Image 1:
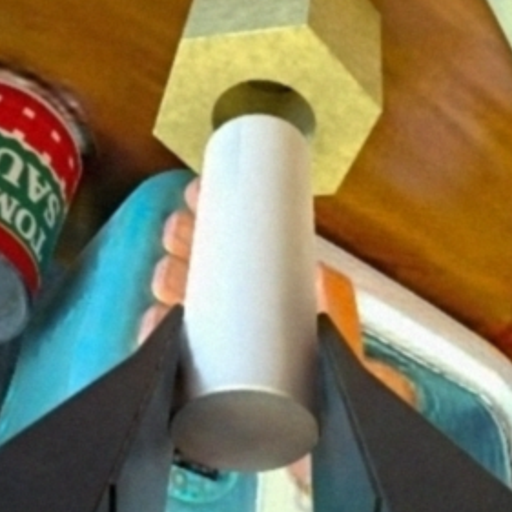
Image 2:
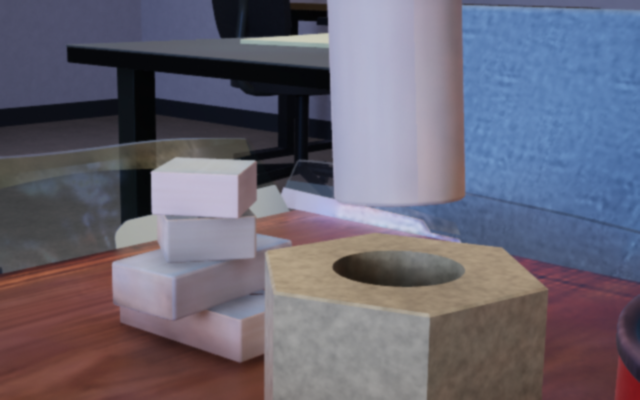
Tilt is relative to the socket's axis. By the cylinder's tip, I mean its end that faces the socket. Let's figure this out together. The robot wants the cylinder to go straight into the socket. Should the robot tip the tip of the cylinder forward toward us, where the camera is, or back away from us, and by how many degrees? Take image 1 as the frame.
Forward toward us, 4 degrees.

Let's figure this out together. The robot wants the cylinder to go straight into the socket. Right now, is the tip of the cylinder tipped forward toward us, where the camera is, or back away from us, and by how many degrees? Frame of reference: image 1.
Back away from us, 4 degrees.

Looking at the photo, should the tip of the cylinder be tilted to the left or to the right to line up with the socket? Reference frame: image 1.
To the right.

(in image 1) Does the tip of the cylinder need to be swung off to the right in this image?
Yes.

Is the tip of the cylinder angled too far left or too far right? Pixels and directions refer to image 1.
Too far left
